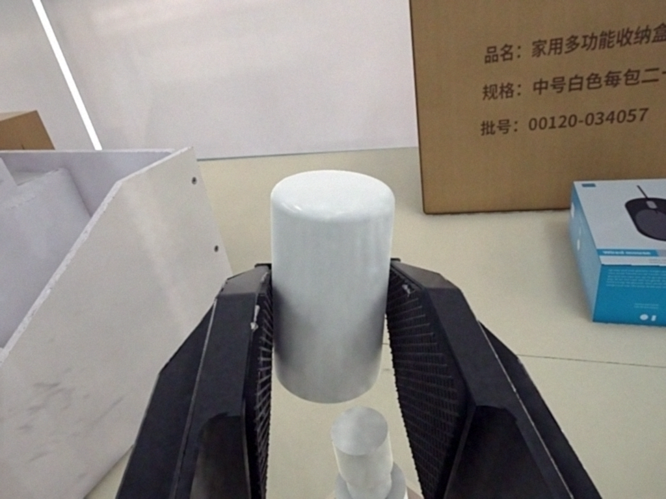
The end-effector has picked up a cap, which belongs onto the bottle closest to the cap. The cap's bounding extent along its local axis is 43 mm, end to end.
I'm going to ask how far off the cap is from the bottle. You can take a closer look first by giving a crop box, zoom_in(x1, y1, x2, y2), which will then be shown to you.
zoom_in(160, 139, 520, 499)
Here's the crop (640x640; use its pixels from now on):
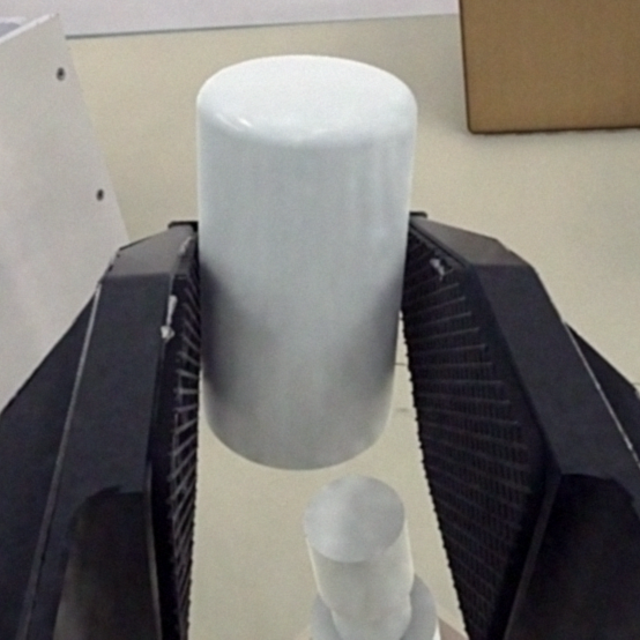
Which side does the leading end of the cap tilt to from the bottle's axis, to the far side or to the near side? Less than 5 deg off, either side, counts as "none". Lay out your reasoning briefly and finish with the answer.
If it were straight, the cap would be seen about 47° from end-on
It's seen about 48° from end-on
Its top leans 48 - 47 = 1° to the far side, so its leading end points to the near side
=> none
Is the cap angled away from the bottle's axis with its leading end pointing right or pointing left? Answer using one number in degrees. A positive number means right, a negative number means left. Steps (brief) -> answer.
Leading end at (297, 400)
30 mm back along its center line: (304, 192)
If it were straight, that would be at (252, 199)
The difference has a component of 51.8 px right
At about 9.07 px/mm, that's 51.8 / 9.07 = 5.7 mm
Its top leans asin(5.7 / 30) = 11° that way, so its leading end points left
=> -11
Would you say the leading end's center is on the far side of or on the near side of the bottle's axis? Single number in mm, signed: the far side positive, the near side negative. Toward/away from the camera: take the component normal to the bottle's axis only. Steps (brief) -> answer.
Leading end at (297, 400), bottle at (352, 512)
Gap along the axis ≈ 21.6 mm
Pushed straight on, it lands at (322, 514)
Its miss has a component of 5.3 px to the far side
Scale that way ≈ 5.9 px/mm
Offset = 5.3 / 5.9 = 0.9 mm
=> 0.9
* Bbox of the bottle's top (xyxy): [302, 471, 404, 558]
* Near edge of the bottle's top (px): (363, 557)
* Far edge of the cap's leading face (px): (286, 342)
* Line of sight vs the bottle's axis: 39 deg
